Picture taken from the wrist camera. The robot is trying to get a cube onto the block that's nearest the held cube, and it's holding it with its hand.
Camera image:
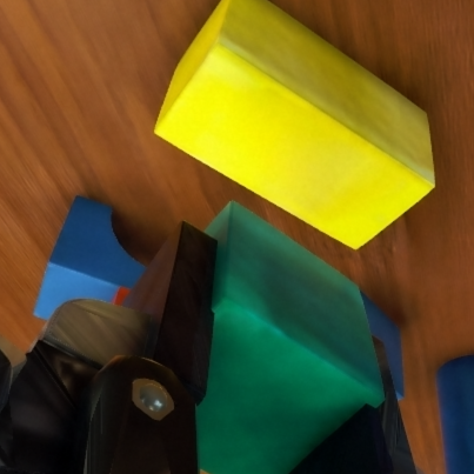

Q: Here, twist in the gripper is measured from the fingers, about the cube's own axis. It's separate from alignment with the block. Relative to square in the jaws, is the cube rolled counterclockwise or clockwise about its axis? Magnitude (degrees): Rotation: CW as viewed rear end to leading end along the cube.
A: clockwise, 2°
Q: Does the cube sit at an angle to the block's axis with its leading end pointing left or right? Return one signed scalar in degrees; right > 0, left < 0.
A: -4
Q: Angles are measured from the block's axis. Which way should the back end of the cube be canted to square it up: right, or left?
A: It should be canted left.
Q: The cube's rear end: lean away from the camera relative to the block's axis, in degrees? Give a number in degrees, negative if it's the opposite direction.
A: -17
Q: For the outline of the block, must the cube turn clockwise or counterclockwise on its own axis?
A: counterclockwise
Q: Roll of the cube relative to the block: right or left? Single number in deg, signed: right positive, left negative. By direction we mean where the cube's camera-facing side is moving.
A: +3
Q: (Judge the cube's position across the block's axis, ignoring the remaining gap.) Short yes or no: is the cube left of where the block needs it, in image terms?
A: Yes
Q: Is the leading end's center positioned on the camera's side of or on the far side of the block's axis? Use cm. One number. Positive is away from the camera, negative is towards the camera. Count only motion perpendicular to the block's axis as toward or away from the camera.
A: +0.04
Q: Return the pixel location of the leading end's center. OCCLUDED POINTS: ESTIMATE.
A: [248, 295]
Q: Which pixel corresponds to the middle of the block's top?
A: [295, 161]
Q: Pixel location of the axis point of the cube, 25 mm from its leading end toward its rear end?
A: [246, 388]
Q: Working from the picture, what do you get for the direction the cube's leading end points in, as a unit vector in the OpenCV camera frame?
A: [0.03, -0.50, 0.87]
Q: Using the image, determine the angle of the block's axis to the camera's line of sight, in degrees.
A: 39°
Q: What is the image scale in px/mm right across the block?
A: 4.4
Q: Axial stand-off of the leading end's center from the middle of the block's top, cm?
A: 4.00 cm
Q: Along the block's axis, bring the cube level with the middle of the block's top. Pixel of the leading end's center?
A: [266, 159]
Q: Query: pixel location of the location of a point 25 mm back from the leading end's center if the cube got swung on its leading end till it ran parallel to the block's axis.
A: [232, 416]
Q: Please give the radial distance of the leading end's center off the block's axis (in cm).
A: 0.66 cm
